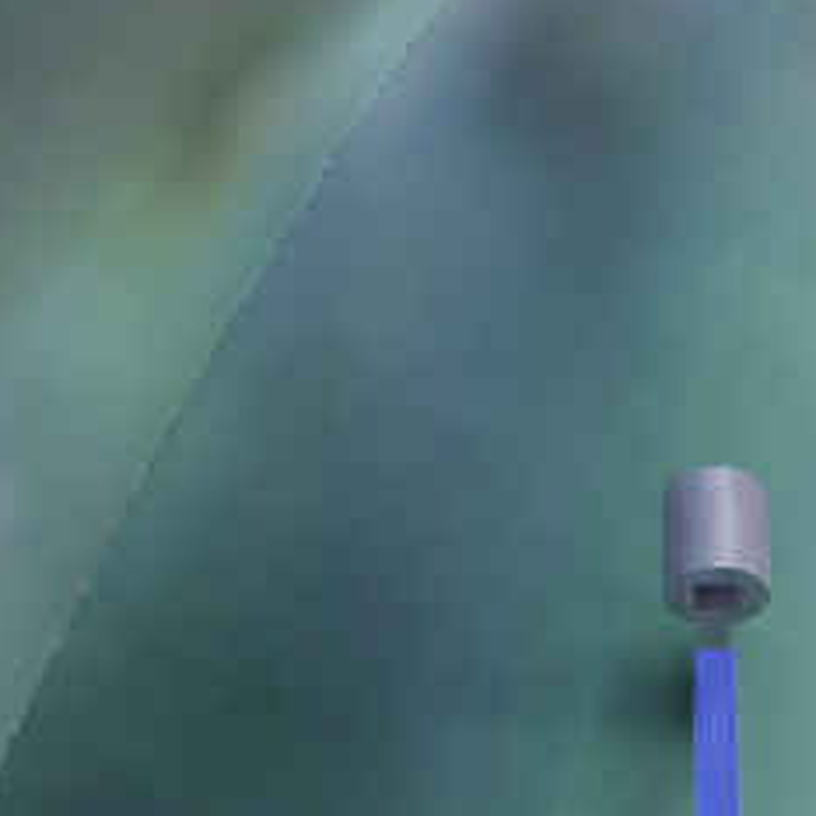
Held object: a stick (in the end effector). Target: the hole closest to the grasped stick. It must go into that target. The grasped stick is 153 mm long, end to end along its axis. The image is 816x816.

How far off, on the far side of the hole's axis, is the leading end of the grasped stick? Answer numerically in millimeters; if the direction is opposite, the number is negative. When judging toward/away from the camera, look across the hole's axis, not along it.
-0.4
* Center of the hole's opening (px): [716, 596]
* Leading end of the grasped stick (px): [714, 650]
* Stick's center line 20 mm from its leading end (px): [716, 738]
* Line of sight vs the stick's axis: 58.5°
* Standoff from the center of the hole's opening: 13.1 mm
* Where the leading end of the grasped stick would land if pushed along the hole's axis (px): [713, 595]
